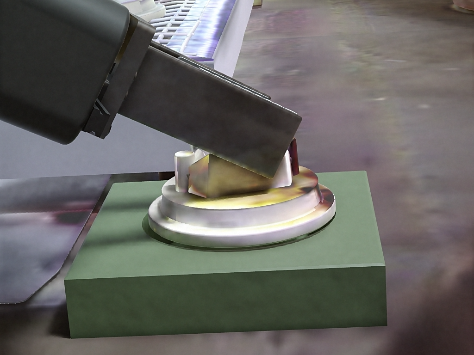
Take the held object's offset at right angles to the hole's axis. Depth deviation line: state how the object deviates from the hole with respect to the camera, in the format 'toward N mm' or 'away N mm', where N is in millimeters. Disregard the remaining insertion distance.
toward 3.9 mm
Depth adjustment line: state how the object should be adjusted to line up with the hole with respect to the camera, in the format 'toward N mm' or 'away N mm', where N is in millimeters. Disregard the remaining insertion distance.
away 3.9 mm
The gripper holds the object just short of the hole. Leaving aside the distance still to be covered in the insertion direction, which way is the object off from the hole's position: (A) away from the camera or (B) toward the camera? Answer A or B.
B
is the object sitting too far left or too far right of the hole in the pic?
too far right
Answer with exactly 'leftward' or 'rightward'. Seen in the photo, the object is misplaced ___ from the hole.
rightward
